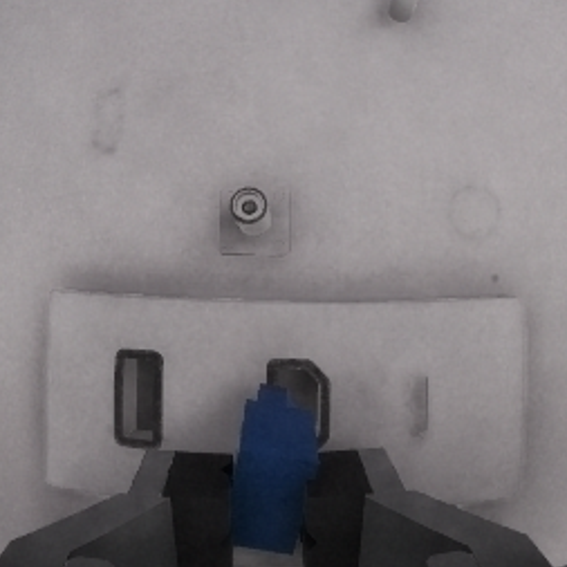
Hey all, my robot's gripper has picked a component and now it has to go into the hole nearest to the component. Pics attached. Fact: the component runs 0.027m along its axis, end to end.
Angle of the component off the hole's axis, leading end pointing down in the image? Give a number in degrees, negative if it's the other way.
-20

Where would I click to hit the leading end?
(272, 423)

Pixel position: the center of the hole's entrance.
(298, 409)

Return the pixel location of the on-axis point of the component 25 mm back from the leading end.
(263, 498)

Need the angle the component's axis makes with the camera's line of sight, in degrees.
31°

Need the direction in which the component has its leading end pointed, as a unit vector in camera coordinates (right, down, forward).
[0.04, -0.07, 1.00]

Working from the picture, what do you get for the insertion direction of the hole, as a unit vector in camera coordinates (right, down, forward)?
[0.02, 0.28, 0.96]

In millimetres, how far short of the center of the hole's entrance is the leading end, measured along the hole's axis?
Unclear when looking along the axis: roughly 6 to 19 mm. A side view would help.

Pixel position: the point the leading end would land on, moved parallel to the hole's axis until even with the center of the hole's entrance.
(274, 414)
